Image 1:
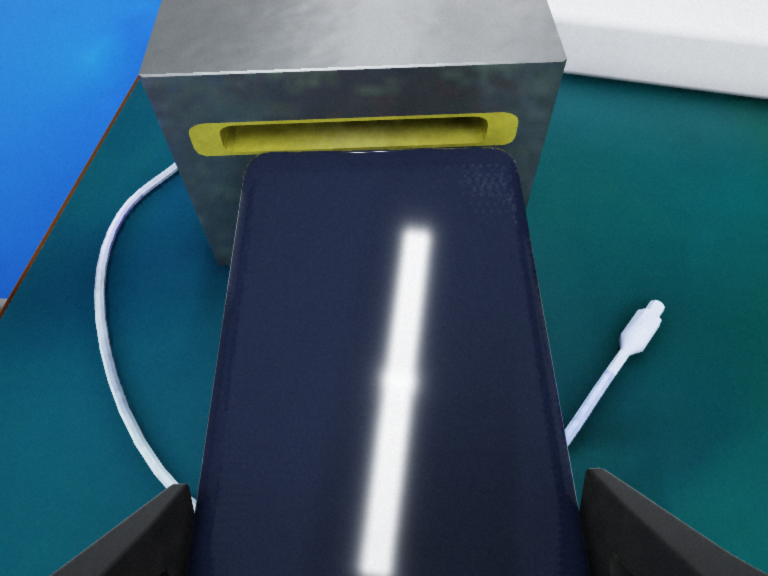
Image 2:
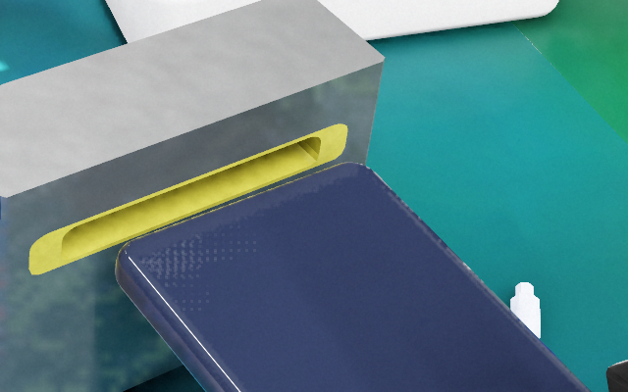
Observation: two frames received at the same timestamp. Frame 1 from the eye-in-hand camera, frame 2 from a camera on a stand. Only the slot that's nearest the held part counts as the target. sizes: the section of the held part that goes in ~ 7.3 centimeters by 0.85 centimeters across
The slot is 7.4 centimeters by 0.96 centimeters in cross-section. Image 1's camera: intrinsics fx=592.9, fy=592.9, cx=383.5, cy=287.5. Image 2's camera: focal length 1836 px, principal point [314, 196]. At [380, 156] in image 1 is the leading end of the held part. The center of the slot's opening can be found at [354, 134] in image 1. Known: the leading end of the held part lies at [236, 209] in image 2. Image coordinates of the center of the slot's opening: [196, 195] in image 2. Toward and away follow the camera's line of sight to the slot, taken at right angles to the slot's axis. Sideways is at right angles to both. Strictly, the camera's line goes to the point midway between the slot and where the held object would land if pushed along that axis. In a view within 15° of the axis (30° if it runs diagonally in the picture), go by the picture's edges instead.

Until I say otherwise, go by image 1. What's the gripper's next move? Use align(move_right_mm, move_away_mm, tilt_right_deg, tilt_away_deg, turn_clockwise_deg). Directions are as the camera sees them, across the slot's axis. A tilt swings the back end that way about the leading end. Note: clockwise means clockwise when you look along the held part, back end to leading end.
align(-7.1, -2.0, 1, -3, 0)
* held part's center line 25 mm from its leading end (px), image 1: [381, 229]
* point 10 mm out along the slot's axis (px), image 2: [220, 219]
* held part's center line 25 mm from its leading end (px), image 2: [296, 276]
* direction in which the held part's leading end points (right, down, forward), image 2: [-0.58, -0.61, 0.54]
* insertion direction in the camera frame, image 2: [-0.60, -0.57, 0.56]
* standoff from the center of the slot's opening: 7 mm
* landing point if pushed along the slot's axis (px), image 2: [220, 192]
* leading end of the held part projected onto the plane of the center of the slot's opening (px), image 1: [379, 139]

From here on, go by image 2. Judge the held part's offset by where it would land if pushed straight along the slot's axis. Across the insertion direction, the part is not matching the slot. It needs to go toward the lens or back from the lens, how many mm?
Toward the lens, 6 mm.

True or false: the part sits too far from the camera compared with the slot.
True
